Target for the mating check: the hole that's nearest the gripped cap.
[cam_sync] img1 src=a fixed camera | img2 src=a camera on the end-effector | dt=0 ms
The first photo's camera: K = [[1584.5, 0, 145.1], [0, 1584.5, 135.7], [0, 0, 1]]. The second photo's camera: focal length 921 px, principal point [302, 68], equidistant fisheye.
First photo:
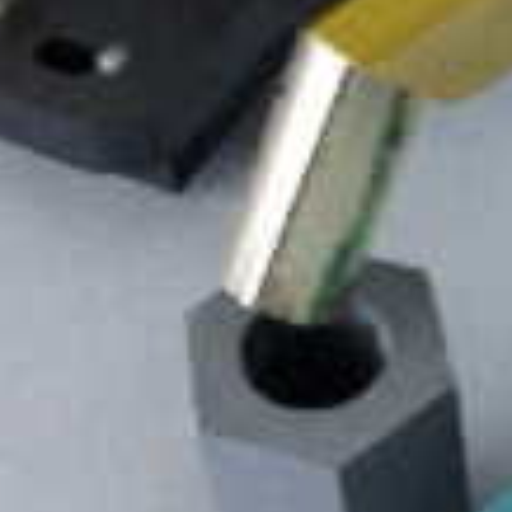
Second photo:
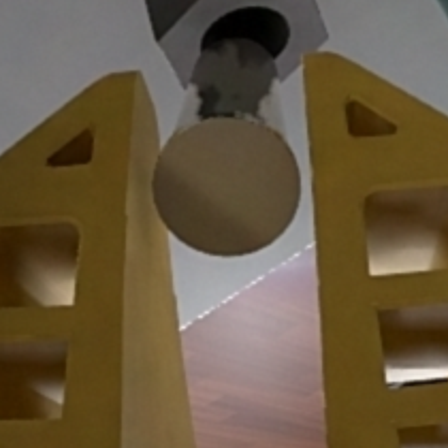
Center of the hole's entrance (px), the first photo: [313, 347]
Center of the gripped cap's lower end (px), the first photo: [280, 287]
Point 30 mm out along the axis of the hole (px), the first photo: [266, 119]
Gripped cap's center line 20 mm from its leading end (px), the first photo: [357, 90]
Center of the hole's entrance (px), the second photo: [245, 41]
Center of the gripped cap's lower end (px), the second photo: [235, 79]
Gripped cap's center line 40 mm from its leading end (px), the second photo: [227, 173]
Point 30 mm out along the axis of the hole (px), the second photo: [303, 201]
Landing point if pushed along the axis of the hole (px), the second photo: [225, 50]
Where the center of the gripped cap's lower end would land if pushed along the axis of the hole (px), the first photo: [290, 328]

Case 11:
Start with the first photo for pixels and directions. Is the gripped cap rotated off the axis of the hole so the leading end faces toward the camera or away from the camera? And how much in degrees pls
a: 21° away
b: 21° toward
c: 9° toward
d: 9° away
b

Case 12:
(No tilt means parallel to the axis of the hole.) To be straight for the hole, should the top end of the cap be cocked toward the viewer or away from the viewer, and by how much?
Toward the viewer, 21°

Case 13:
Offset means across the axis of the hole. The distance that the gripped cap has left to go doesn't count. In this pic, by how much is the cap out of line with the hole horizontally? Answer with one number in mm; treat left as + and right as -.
+2 mm

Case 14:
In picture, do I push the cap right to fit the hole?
Yes

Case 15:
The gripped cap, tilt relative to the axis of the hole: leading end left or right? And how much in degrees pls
Left, 30°

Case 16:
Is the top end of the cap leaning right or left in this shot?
Right.

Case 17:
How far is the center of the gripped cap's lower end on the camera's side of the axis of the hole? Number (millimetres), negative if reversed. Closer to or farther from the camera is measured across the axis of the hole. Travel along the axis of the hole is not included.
-3

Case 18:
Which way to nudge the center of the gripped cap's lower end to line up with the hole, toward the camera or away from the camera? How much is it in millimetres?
Toward, 3 mm

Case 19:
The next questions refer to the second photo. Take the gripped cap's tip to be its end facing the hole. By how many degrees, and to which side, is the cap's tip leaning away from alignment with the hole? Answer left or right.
5 degrees, right

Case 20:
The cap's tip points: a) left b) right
b
